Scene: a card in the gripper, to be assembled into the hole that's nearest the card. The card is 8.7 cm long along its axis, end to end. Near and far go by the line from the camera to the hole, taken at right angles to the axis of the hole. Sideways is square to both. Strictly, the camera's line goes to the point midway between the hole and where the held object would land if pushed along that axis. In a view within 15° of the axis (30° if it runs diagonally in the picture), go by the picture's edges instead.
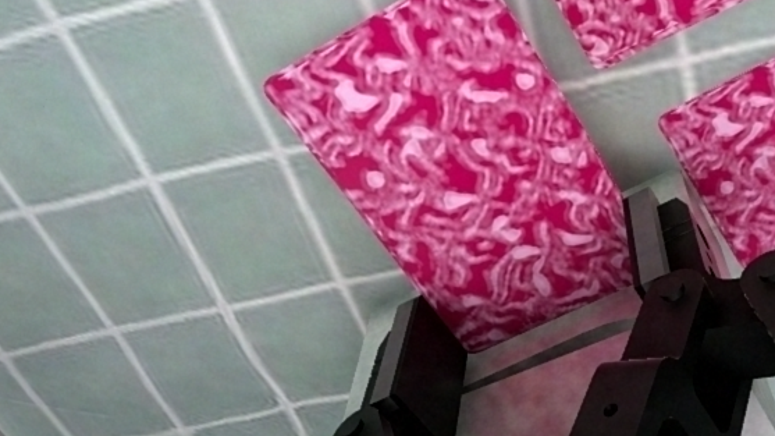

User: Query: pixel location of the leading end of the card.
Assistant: x=566, y=315
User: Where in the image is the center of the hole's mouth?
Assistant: x=526, y=362
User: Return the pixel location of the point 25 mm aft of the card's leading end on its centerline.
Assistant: x=515, y=242
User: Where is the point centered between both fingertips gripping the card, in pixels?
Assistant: x=540, y=280
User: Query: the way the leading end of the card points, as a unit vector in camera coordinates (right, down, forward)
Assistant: [0.48, 0.76, 0.43]
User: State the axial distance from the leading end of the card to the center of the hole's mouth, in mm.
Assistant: 0 mm
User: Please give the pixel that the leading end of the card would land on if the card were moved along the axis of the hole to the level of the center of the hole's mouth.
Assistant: x=566, y=315
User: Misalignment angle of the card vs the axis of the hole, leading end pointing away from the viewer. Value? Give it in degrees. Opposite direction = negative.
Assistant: -3.4
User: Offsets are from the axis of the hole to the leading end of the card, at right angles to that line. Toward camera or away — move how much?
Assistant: 5 mm toward the camera.
